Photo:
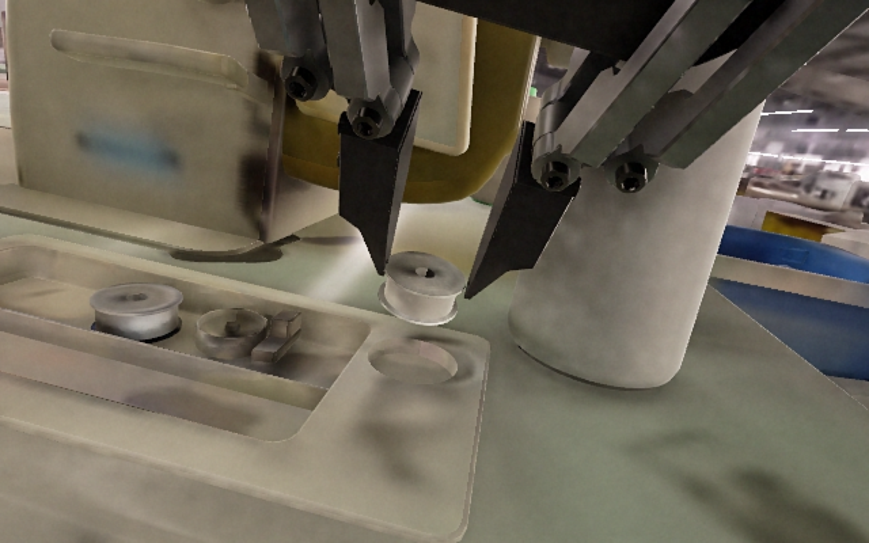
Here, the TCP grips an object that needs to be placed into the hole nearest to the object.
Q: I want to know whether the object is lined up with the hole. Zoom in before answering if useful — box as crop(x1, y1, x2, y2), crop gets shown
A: crop(300, 230, 500, 430)
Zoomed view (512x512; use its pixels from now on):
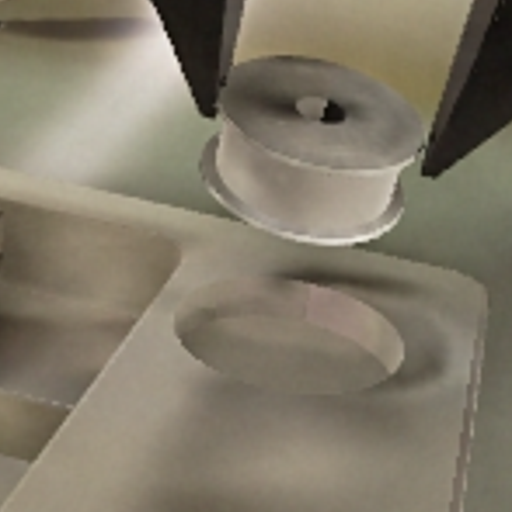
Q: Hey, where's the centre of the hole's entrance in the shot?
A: [288, 331]
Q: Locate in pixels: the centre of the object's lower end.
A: [302, 181]
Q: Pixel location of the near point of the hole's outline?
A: [278, 391]
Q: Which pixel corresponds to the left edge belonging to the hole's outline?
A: [172, 311]
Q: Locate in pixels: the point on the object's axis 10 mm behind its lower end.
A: [321, 114]
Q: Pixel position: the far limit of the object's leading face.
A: [313, 130]
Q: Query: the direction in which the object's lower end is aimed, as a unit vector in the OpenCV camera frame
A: [-0.24, 0.84, 0.48]
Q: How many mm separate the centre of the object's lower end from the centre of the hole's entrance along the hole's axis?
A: 14.4 mm
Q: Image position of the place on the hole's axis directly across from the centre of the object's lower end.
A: [308, 220]
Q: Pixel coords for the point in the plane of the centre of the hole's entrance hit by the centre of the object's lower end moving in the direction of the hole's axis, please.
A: [284, 285]
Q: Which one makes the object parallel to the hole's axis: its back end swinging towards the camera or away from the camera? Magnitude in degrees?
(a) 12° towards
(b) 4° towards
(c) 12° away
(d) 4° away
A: c
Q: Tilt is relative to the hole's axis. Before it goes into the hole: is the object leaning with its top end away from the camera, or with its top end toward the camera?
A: toward
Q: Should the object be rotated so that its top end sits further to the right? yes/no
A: no
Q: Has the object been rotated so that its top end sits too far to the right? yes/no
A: yes
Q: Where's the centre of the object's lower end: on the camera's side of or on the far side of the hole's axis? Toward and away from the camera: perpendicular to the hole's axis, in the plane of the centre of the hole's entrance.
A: Far side
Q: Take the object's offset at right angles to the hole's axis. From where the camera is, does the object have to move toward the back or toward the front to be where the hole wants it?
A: front
